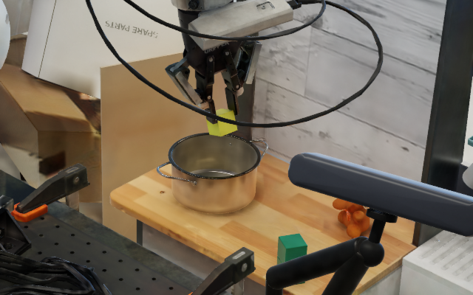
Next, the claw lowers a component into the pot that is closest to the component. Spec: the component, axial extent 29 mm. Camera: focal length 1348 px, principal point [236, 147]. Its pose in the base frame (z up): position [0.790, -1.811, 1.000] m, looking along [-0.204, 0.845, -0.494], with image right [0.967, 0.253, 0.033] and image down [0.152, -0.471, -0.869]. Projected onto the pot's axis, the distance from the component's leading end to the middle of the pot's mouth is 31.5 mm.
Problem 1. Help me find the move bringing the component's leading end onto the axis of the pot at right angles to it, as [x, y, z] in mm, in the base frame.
[-9.0, -10.4, 0.0]
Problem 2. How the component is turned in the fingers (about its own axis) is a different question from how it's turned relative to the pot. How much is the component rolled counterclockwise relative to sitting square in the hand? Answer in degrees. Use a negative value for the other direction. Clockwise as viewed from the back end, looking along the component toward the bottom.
8
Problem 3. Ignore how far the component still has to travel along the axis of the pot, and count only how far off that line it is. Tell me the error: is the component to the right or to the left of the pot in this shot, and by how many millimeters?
To the right, 11.3 millimeters
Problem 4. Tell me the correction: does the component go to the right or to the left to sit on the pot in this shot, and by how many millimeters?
To the left, 11.3 millimeters
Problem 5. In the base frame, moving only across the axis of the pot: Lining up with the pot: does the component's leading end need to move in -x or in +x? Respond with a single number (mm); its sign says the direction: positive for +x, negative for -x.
-9.0
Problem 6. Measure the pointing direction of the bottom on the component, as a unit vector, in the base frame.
[0.29, -0.16, -0.94]
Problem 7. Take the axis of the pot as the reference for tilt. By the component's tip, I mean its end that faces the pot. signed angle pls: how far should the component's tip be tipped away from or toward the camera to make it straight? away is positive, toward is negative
+14°
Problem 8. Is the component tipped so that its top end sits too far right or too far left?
left
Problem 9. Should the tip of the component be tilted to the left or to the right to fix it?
The tip should be tilted to the left.
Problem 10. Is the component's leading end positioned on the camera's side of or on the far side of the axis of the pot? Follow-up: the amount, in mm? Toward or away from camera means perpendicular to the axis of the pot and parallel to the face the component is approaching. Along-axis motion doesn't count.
Unclear from this view: somewhere between 2.0 mm to the far side and 14.0 mm to the far side. I'd look again from closer, or from another side.
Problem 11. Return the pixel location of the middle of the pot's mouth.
[214, 154]
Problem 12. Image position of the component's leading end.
[223, 132]
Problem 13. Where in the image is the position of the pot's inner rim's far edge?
[215, 133]
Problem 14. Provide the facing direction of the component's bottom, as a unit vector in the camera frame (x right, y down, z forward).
[0.20, 0.94, 0.27]
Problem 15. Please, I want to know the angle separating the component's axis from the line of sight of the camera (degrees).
75
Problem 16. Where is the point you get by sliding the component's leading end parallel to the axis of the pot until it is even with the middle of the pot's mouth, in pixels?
[222, 152]
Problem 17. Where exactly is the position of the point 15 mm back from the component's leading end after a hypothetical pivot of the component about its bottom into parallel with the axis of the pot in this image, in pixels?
[223, 122]
